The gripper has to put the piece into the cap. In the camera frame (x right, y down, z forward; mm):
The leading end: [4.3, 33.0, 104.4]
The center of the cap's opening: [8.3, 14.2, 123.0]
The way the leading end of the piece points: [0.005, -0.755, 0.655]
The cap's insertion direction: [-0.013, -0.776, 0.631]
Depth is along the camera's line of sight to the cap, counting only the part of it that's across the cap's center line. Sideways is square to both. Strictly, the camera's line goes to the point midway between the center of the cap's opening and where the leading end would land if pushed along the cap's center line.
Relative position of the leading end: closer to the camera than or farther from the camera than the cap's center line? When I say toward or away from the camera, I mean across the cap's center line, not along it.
Closer
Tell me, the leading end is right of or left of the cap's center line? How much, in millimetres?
4.1 mm left
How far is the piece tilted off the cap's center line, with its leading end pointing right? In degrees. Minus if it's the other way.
1
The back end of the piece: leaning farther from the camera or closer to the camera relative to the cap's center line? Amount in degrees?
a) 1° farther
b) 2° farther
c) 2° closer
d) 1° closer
c
